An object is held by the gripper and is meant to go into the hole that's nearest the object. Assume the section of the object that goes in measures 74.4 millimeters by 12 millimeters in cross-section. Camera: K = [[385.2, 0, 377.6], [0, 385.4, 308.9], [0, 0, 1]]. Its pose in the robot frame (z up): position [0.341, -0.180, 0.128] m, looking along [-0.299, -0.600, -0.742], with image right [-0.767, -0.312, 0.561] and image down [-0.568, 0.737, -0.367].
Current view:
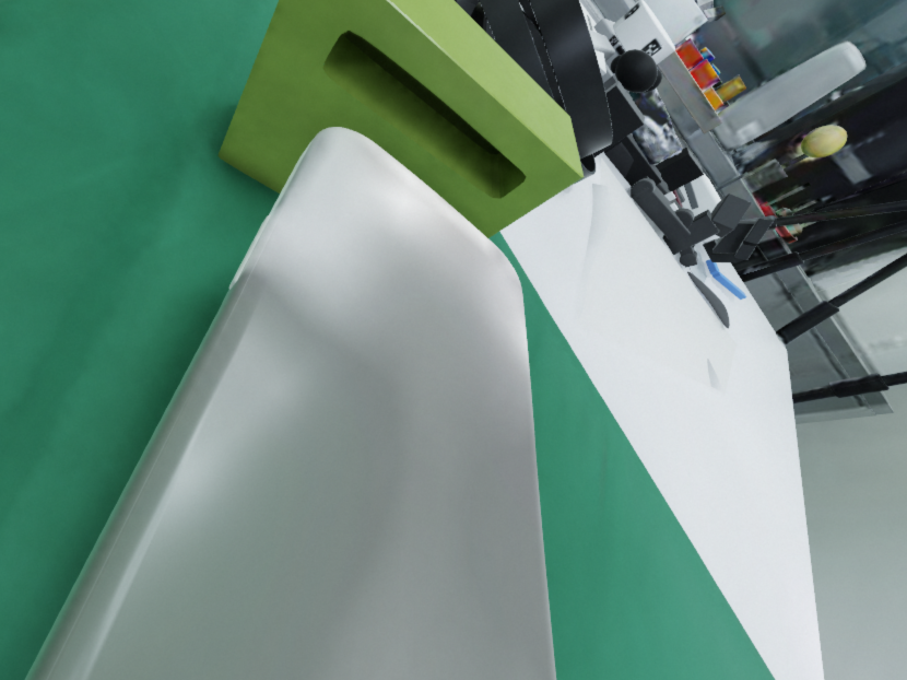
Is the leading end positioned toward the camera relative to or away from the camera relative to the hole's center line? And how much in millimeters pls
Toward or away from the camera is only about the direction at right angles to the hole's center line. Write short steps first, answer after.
Leading end at [427, 206], hole at [435, 128]
Gap along the axis ≈ 34.5 mm
Pushed straight in, it lands at [433, 133]
Its miss has a component of 4.8 px away from the camera
Scale that way ≈ 2.75 px/mm
Offset = 4.8 / 2.75 = 1.7 mm
Answer: away, 1.7 mm
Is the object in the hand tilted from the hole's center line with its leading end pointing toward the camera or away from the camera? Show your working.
If it were straight, the object would be seen about 44° from end-on
It's seen about 37° from end-on
Its back end leans 44 - 37 = 7° toward the camera, so its leading end points away from the camera
Answer: away
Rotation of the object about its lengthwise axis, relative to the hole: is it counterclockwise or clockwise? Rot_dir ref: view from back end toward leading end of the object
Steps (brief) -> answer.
Across its leading end, its midline runs from [345, 141] to [493, 259]
Matched to the hole, that would run from [343, 143] to [496, 257]
So it's rolled about 2° clockwise
Answer: clockwise
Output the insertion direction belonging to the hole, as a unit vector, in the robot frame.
[0.24, -0.97, 0.00]
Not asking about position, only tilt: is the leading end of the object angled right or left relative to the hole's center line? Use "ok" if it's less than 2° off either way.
ok
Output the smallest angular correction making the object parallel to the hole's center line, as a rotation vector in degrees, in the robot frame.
[-4, -1, 5]
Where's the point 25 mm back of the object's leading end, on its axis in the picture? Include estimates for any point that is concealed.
[420, 268]
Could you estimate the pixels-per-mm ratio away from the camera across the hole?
2.8
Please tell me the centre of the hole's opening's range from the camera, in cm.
14.3 cm
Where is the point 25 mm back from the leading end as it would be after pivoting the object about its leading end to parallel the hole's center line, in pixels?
[422, 275]
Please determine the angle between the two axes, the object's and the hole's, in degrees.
7°
